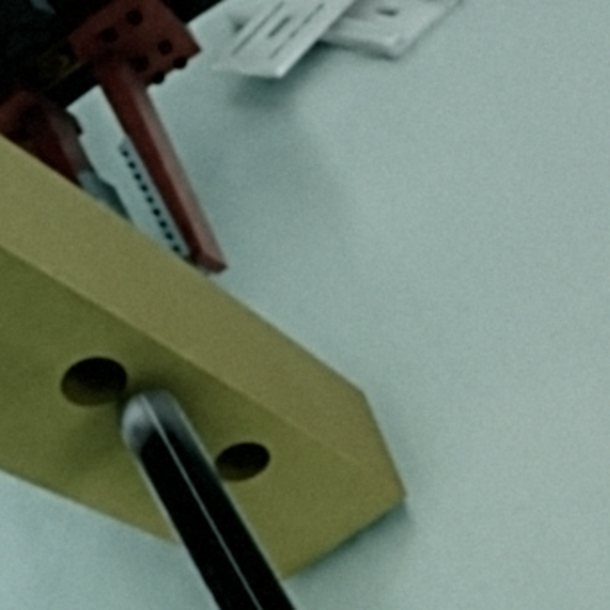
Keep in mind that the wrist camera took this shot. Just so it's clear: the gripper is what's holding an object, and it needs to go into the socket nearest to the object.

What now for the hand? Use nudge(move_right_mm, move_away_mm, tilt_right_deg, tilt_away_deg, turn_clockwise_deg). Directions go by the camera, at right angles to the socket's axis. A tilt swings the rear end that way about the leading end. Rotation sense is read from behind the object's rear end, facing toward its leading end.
nudge(-7.7, -5.1, -13, -4, 0)
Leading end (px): (143, 408)
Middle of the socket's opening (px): (93, 382)
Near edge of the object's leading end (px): (140, 388)
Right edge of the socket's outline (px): (127, 375)
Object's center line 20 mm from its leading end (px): (189, 491)
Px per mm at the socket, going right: 5.7
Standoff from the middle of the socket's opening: 4 mm
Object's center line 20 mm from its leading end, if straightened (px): (162, 494)
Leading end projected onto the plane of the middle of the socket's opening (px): (140, 393)
